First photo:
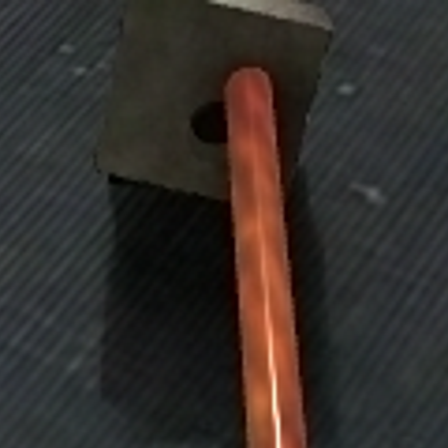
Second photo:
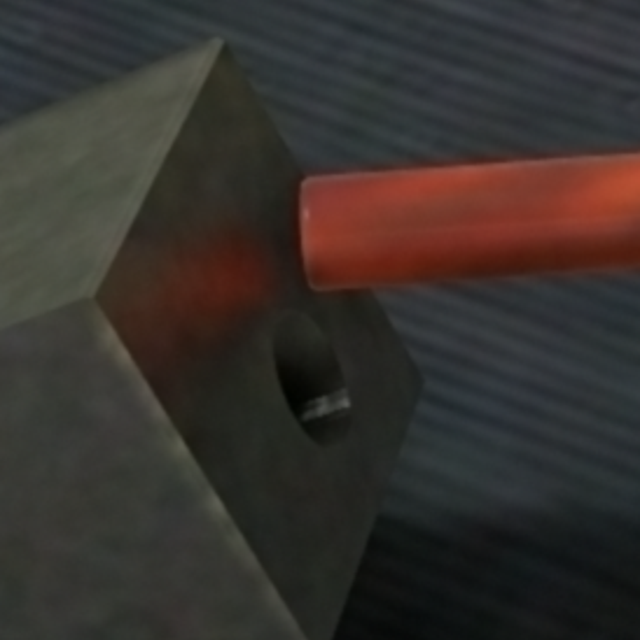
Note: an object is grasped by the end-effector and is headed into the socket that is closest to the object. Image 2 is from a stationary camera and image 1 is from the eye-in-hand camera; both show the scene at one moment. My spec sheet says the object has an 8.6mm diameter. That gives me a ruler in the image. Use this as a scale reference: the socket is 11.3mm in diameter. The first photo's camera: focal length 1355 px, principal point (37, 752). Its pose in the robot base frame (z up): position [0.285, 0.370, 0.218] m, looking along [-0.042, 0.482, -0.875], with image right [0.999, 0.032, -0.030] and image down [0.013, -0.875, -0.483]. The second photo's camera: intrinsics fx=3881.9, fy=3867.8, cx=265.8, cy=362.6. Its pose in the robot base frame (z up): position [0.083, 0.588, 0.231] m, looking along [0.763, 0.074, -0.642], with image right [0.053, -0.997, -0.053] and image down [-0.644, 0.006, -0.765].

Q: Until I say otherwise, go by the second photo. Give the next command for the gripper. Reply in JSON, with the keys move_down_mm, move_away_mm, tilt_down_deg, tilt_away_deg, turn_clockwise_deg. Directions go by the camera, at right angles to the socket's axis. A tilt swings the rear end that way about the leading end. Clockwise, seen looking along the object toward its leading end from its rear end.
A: {"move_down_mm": 10.4, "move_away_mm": 0.1, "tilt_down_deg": -16, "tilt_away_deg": -18, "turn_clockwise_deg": 0}
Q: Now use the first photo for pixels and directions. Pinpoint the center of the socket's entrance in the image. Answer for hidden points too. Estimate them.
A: (214, 133)
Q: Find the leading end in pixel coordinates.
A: (247, 87)
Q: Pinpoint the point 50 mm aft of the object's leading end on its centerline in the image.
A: (261, 254)
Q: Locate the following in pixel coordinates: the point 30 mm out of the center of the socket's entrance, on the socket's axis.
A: (211, 161)
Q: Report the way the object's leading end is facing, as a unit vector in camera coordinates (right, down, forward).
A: [0.04, -0.83, 0.55]
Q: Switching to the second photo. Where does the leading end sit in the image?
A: (307, 234)
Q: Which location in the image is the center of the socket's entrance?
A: (312, 379)
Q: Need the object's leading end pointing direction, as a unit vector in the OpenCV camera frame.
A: [-0.99, 0.07, 0.13]
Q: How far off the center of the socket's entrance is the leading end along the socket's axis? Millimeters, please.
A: 3.9 mm
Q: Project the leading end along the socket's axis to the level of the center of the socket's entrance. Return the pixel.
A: (263, 250)
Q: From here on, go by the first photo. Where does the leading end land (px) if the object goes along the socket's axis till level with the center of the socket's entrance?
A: (247, 85)
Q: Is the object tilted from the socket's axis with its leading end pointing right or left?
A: left
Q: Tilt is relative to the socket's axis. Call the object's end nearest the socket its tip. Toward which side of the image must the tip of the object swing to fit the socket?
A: Right
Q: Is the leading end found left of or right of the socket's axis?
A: right
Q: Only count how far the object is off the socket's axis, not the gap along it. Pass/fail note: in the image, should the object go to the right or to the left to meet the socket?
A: To the left
